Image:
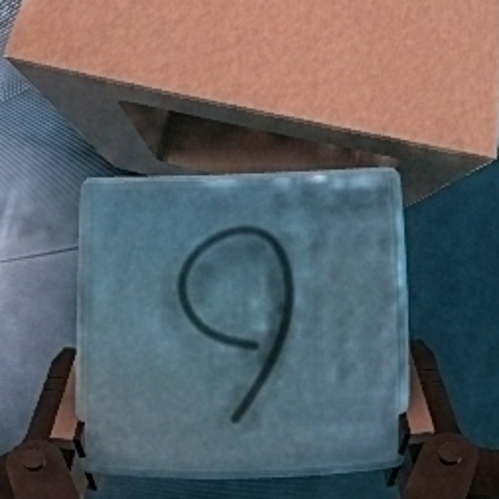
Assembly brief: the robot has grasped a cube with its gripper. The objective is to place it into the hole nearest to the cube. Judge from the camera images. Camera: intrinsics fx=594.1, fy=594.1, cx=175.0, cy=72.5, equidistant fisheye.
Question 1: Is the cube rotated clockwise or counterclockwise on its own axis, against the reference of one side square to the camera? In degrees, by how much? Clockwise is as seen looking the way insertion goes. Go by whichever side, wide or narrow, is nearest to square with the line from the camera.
clockwise, 0.1 degrees

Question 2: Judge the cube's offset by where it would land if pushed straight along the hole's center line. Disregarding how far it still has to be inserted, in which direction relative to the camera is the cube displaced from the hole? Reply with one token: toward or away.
toward

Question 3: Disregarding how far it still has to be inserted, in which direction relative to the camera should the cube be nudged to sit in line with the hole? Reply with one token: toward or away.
away

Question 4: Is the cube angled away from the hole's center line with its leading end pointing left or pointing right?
left

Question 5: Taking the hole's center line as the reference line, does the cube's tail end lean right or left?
right

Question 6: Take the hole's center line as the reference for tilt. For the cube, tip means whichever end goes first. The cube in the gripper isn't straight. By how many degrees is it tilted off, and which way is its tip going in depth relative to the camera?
3.5°, tip toward the camera

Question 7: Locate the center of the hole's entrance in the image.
(256, 161)

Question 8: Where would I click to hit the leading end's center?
(241, 188)

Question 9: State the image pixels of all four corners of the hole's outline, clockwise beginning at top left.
(115, 98), (407, 159), (351, 202), (155, 160)

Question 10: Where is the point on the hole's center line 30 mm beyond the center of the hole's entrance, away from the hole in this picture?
(233, 258)

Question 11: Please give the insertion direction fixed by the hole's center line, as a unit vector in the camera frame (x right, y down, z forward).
[0.25, -0.92, 0.31]

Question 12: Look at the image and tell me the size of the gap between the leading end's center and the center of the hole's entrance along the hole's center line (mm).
11.9 mm

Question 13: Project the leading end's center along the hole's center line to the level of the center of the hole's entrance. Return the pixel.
(251, 146)

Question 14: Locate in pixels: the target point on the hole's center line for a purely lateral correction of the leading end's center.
(247, 199)
